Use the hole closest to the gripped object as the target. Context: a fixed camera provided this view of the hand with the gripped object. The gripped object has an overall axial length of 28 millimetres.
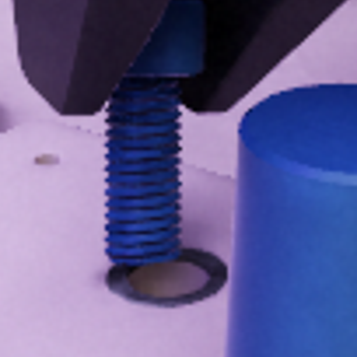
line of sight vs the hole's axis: 58°
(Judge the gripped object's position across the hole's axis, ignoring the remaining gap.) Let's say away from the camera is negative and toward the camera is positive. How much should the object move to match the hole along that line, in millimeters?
-1 mm
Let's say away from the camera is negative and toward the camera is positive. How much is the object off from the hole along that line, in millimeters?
+1 mm
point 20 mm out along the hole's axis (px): (176, 113)
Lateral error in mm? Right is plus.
-3 mm
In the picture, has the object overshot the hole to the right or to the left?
It has overshot to the left.
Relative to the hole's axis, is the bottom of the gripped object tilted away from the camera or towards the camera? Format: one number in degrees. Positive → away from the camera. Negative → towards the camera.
-19
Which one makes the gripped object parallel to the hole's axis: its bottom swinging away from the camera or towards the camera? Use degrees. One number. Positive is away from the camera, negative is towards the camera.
+19
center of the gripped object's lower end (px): (142, 256)
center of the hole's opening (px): (168, 275)
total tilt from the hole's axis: 19°
